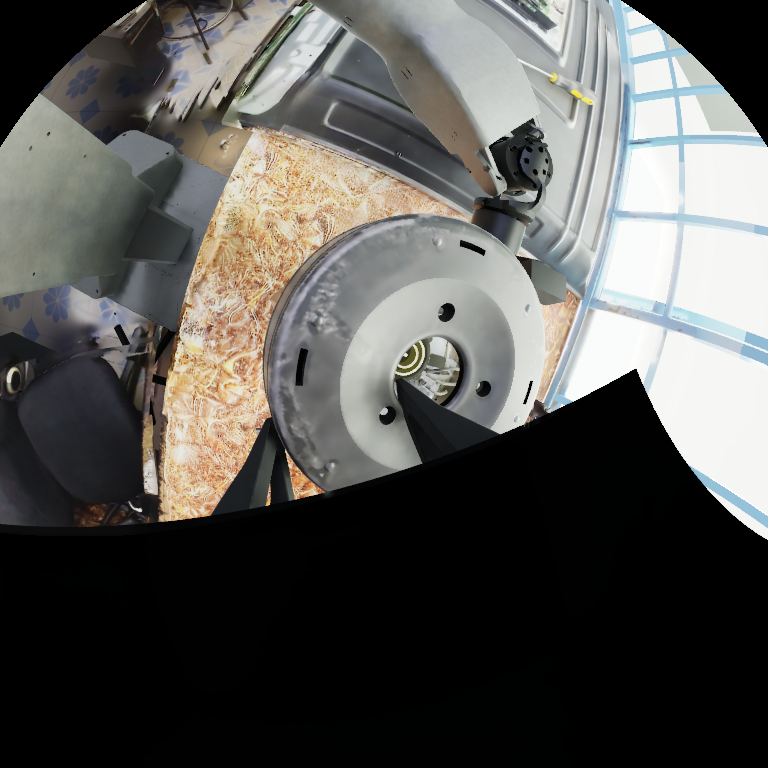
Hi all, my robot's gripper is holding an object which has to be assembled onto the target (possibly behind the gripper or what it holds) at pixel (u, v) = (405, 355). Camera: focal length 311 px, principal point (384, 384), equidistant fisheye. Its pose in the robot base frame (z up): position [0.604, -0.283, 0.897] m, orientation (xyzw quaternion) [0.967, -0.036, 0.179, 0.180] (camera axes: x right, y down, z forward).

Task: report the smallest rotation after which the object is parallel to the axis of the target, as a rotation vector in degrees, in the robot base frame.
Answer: [1, 0, 0]

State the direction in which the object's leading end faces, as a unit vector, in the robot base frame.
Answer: [-0.01, -0.02, -1.00]

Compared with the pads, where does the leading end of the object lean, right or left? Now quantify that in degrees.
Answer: Left, 9 degrees

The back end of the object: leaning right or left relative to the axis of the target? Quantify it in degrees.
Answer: 0 degrees

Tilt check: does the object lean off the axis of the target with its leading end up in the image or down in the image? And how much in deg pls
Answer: Down, 1 degree

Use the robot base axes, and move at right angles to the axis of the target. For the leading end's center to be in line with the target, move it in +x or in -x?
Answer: +x

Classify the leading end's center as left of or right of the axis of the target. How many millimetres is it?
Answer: Left, 5 mm

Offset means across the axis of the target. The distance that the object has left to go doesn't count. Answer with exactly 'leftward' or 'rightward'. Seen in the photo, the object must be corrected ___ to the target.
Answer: rightward

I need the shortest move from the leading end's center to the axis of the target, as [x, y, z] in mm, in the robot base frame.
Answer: [5.2, 0.2, 0.0]
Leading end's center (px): (411, 365)
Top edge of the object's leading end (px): (412, 218)
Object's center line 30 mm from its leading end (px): (440, 382)
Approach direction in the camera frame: [-0.36, -0.34, 0.87]
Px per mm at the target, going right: 1.5
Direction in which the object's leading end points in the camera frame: [-0.37, -0.32, 0.88]
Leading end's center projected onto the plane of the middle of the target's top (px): (397, 356)
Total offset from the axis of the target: 5 mm
